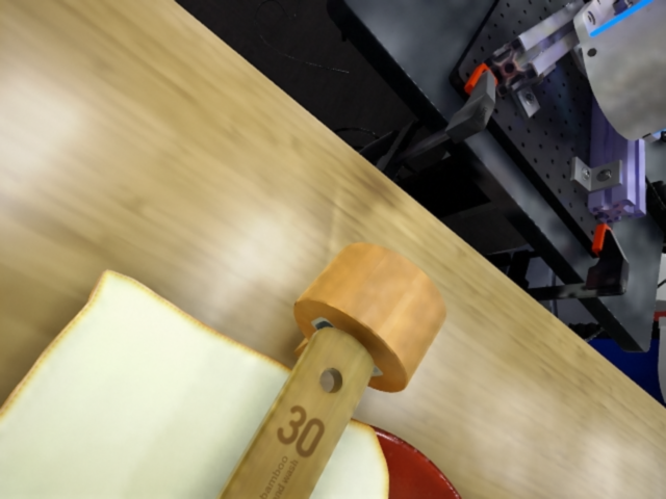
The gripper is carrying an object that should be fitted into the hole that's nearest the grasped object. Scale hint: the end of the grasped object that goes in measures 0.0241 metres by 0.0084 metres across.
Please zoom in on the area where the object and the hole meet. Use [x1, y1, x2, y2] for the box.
[170, 149, 520, 499]
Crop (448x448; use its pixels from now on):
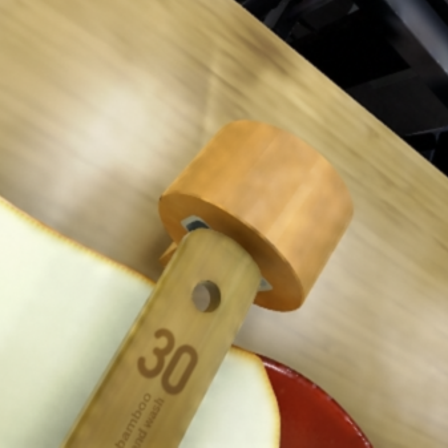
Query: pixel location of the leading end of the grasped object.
[231, 242]
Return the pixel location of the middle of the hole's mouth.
[225, 254]
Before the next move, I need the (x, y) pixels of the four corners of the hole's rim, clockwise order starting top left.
[183, 226], [199, 218], [269, 285], [248, 287]
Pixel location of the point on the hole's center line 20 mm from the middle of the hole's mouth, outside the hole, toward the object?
[186, 308]
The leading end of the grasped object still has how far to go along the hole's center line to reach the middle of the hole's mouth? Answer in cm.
0.2 cm
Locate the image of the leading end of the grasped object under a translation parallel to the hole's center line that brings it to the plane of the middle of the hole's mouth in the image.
[236, 236]
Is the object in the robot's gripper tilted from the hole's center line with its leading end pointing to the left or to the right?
left
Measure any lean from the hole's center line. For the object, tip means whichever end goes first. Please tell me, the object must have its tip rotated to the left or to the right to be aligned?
To the right.
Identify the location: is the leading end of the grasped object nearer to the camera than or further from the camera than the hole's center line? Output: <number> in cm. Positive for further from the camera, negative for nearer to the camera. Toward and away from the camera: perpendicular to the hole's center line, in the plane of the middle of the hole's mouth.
-1.6
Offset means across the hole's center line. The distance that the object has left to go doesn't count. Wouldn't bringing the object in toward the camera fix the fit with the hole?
No
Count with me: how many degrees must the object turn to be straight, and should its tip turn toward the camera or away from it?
3 degrees, away from the camera.
